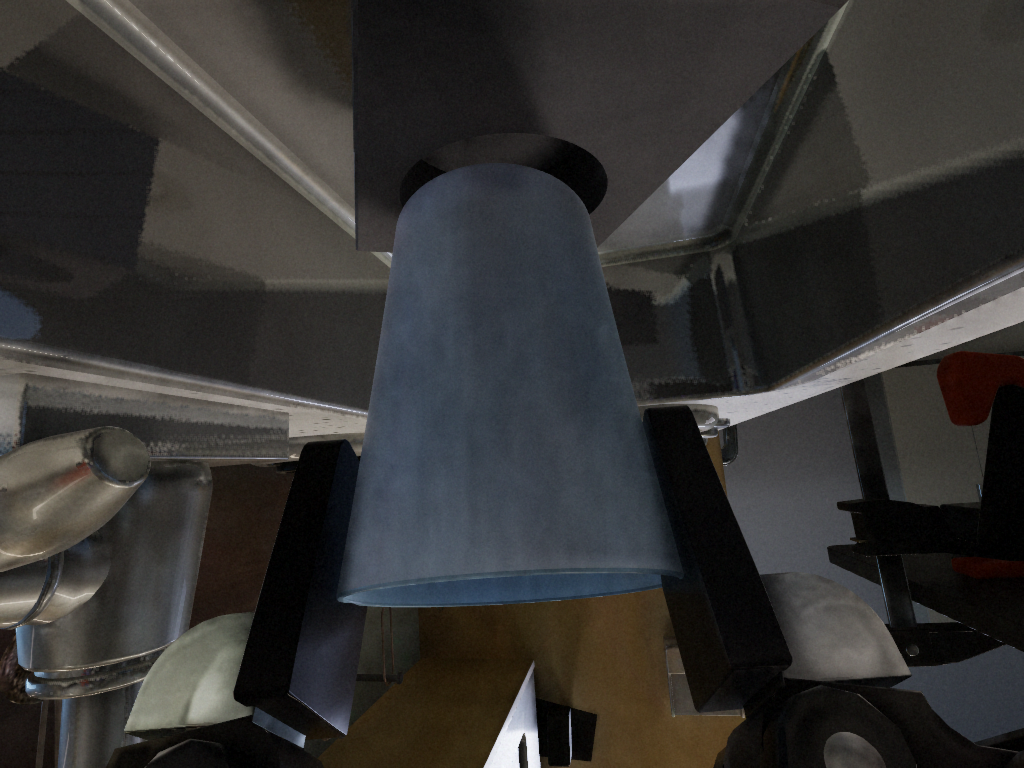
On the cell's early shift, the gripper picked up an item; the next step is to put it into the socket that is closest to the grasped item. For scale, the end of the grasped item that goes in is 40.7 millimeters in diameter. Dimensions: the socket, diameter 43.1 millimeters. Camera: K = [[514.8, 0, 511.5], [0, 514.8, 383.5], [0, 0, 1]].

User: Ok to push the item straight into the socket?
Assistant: No. Swing the item's tail end 16° away from the viewer, pivoting on its leading end. Move the item 3 mm to the right and 3 mm away from the viewer. Then push it straight in.
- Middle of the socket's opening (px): (504, 198)
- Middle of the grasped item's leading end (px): (494, 238)
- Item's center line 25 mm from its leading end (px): (500, 345)
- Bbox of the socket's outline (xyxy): [399, 133, 607, 243]
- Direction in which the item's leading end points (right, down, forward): [-0.06, -0.90, 0.44]
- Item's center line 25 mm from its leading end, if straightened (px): (502, 359)
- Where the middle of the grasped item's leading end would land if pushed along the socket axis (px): (491, 192)
